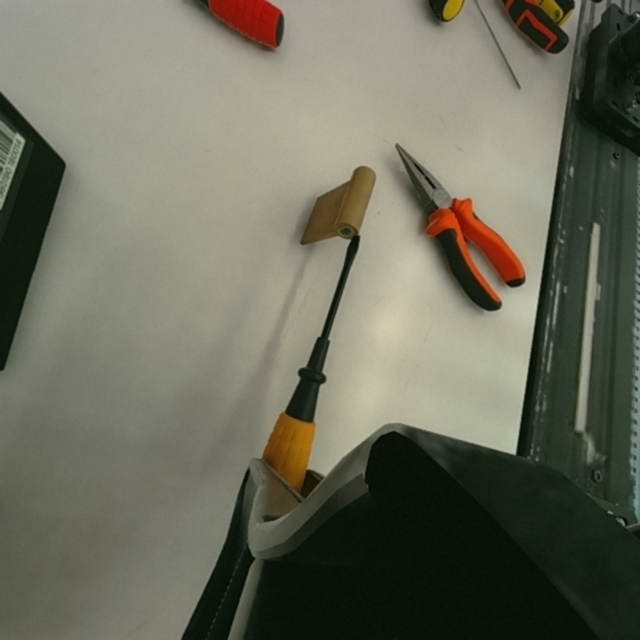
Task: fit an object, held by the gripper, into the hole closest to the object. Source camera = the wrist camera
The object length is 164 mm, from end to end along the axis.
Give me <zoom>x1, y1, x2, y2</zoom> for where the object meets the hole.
<zoom>310, 190, 410, 290</zoom>
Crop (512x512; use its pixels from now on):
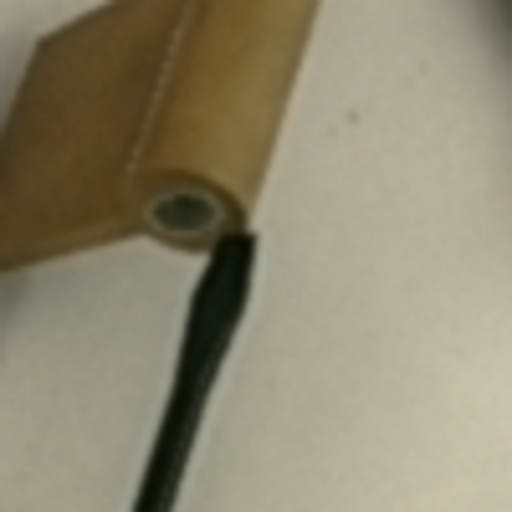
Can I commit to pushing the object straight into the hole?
No. Move the object 7.2 mm left and 1.7 mm away from the camera. Then slide it straight in.
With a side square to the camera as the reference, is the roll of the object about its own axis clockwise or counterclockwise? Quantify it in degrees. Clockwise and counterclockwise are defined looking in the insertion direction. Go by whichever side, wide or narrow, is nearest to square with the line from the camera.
Unclear from this view: probably between 13 degrees counterclockwise and 48 degrees counterclockwise. A closer look or another angle would help.
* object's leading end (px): [239, 235]
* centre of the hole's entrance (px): [184, 213]
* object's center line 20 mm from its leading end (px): [193, 380]
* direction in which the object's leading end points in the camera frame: [0.31, -0.92, 0.24]
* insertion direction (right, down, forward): [0.30, -0.92, 0.24]
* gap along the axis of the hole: 1.7 mm
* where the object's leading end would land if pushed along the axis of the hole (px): [243, 223]
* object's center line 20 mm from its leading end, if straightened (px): [193, 380]
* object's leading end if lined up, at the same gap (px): [180, 225]
